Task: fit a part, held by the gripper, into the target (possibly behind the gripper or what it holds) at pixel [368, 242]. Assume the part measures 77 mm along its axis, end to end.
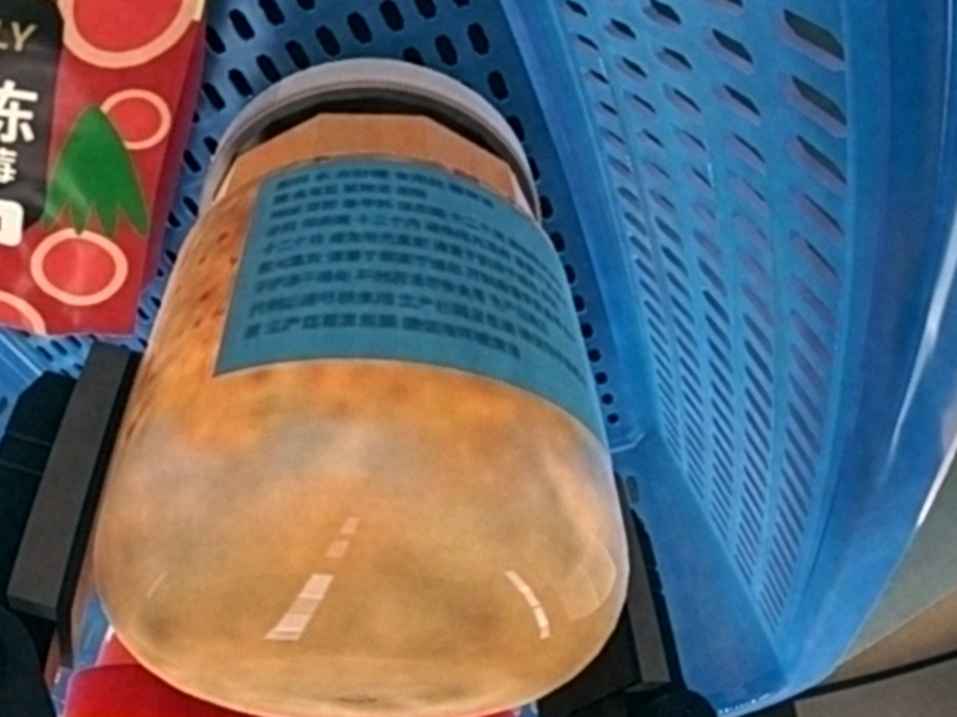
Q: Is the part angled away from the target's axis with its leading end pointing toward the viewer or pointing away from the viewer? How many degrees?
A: toward, 1 degree
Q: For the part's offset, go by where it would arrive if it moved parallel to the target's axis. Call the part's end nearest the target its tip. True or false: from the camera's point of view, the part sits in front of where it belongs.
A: True
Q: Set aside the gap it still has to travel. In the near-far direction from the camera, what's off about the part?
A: It's too near the camera.
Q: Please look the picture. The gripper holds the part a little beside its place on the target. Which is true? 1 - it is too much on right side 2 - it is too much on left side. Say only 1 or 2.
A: 1
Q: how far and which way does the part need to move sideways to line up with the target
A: 0.6 mm left
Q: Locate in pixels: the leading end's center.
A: x=370, y=261
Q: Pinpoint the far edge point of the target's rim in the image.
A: x=363, y=352
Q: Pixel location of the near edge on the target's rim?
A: x=375, y=96
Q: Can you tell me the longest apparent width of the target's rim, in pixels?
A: 318 px
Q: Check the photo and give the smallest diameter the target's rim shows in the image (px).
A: 254 px
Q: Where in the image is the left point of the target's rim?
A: x=210, y=237
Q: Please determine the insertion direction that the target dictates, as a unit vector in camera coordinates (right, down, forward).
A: [0.01, -0.71, 0.71]
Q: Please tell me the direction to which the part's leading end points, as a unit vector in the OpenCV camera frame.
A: [0.01, -0.72, 0.69]
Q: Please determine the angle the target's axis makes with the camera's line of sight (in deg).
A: 38 degrees
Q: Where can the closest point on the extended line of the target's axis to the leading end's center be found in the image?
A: x=366, y=277
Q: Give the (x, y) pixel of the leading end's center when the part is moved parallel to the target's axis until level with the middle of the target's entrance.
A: x=372, y=226
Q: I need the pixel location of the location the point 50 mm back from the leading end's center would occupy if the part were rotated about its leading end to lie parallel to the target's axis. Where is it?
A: x=361, y=498
